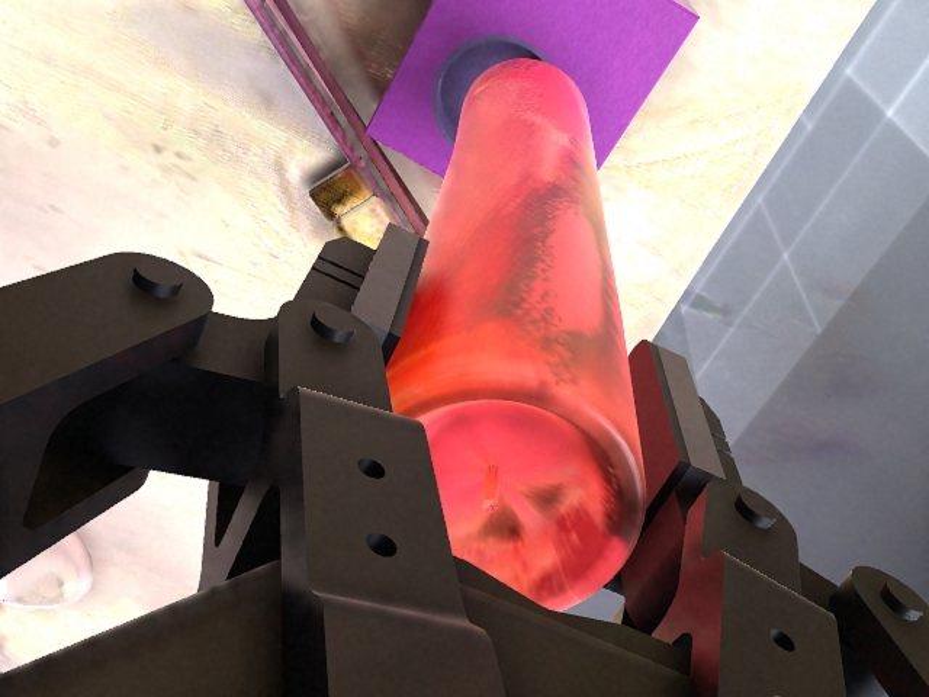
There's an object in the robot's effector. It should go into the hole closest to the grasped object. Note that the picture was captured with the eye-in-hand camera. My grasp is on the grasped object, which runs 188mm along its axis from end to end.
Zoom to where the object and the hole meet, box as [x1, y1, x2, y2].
[360, 0, 790, 430]
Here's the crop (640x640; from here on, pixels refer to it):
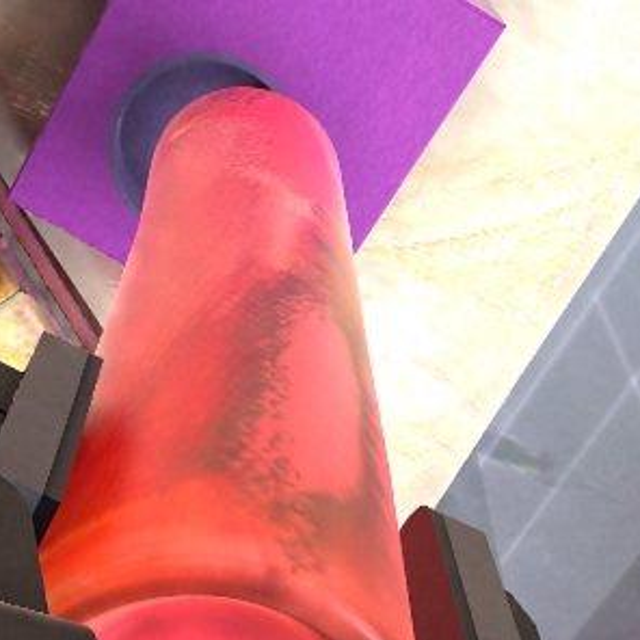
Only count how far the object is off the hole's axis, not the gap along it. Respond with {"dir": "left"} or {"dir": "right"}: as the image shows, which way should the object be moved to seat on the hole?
{"dir": "left"}
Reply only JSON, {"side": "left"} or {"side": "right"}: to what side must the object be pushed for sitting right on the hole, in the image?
{"side": "left"}
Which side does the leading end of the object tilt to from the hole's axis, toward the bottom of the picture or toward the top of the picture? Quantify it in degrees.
Down, 1°
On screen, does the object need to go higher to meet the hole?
No
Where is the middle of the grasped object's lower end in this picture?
[245, 181]
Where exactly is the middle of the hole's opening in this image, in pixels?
[205, 153]
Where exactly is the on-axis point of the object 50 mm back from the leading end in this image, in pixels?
[234, 259]
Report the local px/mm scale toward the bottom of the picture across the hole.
4.7
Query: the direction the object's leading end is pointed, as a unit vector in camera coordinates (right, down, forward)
[0.09, -0.46, 0.88]
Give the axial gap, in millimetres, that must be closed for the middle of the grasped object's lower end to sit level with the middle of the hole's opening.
Can't tell exactly from nearly end-on: about 2 to 35 mm. A side view would settle it.
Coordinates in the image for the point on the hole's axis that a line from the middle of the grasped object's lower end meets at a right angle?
[199, 184]
